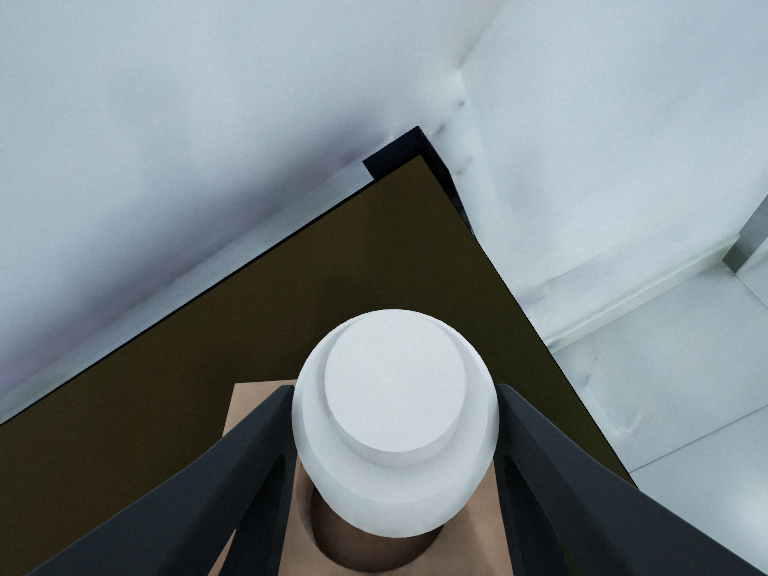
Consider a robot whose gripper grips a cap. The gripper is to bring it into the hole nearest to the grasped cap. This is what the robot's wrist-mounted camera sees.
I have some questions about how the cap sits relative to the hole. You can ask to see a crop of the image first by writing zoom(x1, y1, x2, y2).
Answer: zoom(170, 176, 570, 576)
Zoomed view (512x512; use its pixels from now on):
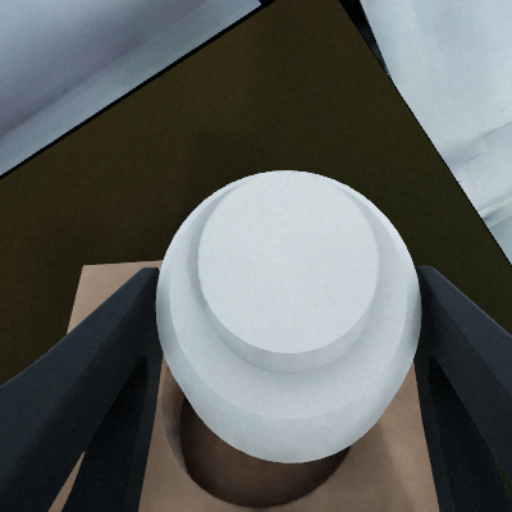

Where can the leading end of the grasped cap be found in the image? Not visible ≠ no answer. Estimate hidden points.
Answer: (287, 322)

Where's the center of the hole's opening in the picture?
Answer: (261, 384)

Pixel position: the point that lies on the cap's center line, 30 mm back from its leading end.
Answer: (286, 263)

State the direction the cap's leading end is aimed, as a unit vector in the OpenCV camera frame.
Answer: [0.03, 0.55, 0.83]

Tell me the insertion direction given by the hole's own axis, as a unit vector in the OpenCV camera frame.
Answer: [0.08, 0.69, 0.72]

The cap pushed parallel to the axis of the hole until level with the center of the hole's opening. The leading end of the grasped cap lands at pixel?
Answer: (296, 383)

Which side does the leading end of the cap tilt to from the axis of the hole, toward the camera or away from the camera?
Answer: Away

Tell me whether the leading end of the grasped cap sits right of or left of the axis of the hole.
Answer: Right

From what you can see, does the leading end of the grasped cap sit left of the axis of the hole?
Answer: No

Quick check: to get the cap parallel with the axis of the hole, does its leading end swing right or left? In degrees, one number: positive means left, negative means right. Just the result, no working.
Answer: -1

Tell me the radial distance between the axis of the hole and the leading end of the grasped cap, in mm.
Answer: 8.1 mm
